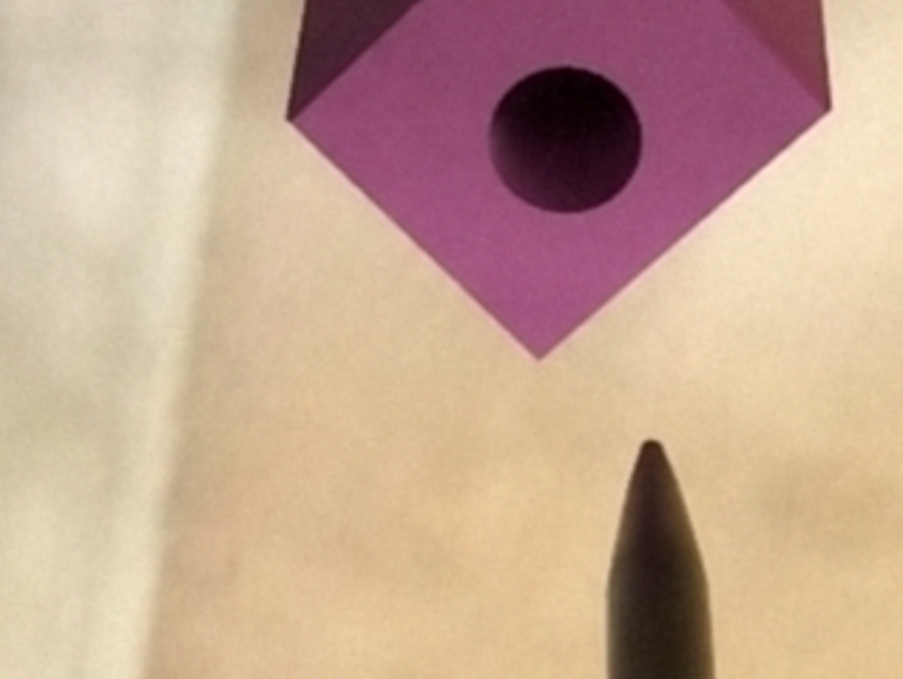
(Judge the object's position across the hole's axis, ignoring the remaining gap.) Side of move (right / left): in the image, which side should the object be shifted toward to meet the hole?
Left

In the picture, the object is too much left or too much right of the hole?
Too much right

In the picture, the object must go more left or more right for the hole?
More left

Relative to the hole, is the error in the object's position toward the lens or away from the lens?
Away from the lens

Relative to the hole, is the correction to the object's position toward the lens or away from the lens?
Toward the lens

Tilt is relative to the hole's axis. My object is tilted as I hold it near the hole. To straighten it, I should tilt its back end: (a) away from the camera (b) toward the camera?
a
